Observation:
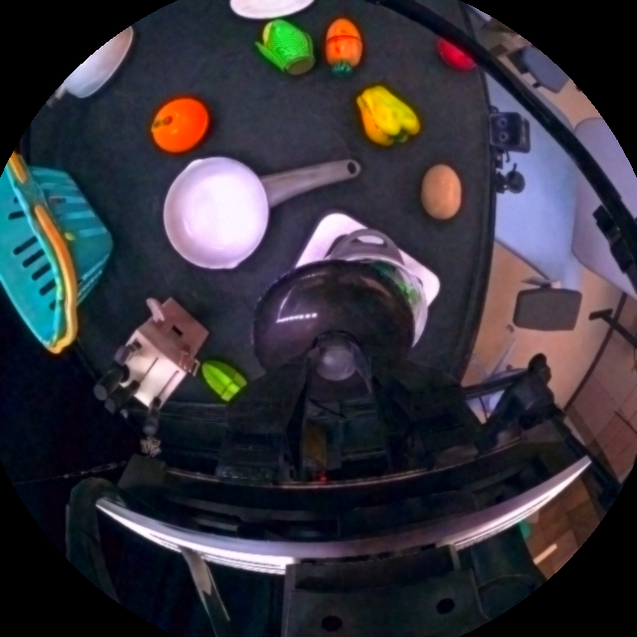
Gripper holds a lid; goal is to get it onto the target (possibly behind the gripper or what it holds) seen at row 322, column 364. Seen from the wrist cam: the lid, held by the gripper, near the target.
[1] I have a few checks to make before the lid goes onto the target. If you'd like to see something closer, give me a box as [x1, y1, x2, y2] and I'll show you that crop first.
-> [160, 130, 490, 460]
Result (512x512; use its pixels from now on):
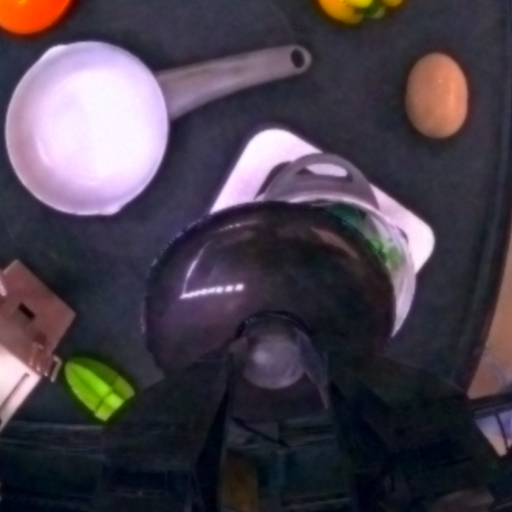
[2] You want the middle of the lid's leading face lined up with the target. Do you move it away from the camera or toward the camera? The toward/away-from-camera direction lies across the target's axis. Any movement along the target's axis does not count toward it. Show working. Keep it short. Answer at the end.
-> Leading end at [269, 326], target at [317, 299]
Gap along the axis ≈ 35.7 mm
Pushed straight on, it lands at [264, 287]
Its miss has a component of 23.5 px toward the camera
Scale that way ≈ 1.59 px/mm
Offset = 23.5 / 1.59 = 14.8 mm
Answer: Away
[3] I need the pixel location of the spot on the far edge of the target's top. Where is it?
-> [329, 374]
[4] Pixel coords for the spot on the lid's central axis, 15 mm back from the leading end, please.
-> [270, 347]
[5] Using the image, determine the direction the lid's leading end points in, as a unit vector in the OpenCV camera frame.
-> [0.01, -0.48, 0.88]
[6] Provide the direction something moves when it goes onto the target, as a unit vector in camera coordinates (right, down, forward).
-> [-0.01, -0.51, 0.86]
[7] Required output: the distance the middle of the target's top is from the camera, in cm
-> 20.4 cm
